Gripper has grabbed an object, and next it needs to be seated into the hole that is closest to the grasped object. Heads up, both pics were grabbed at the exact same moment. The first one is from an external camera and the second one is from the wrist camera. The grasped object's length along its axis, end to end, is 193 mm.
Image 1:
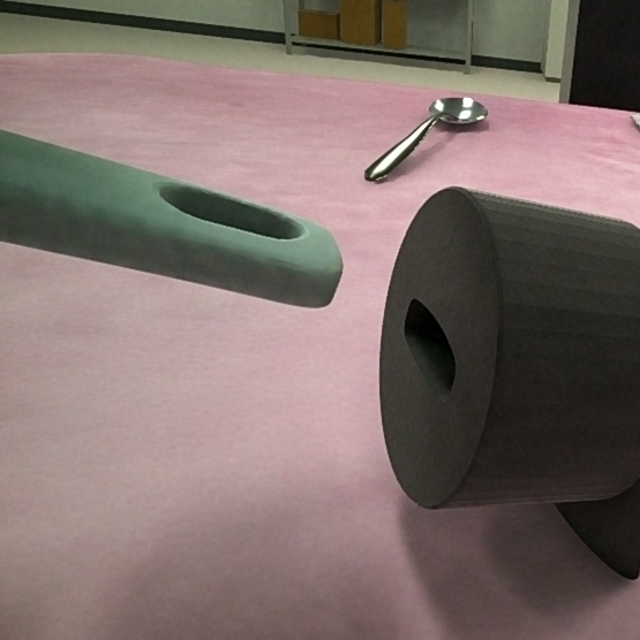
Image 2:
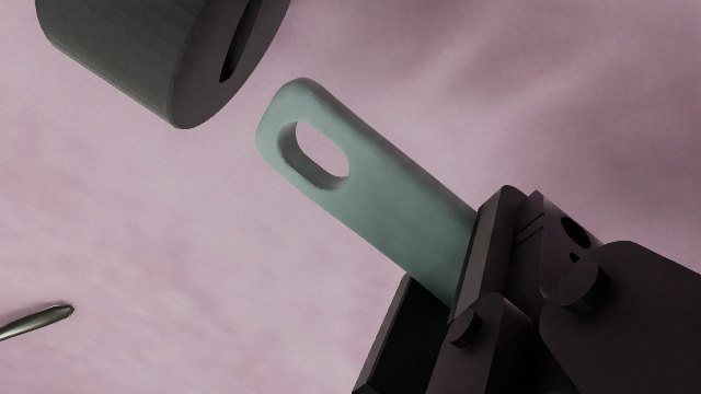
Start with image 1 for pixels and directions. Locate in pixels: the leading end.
(333,266)
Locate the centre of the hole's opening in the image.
(428,345)
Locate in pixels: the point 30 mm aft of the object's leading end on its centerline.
(78,199)
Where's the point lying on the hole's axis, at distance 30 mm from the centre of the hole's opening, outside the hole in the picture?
(203,329)
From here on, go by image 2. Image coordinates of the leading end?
(269,109)
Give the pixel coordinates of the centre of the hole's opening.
(240,39)
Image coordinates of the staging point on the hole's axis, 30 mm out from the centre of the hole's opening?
(353,116)
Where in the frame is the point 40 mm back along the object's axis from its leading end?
(417,227)
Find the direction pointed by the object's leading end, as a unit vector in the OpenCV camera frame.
[-0.78, -0.62, 0.08]
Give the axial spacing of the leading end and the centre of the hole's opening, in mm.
15 mm
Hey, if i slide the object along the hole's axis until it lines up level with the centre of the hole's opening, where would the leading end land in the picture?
(212,71)
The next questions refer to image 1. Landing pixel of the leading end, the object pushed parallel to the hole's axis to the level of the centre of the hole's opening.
(431,278)
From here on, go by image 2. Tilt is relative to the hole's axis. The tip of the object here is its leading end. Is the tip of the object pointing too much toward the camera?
No
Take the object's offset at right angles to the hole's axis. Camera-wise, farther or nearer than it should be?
Nearer
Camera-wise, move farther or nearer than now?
Farther
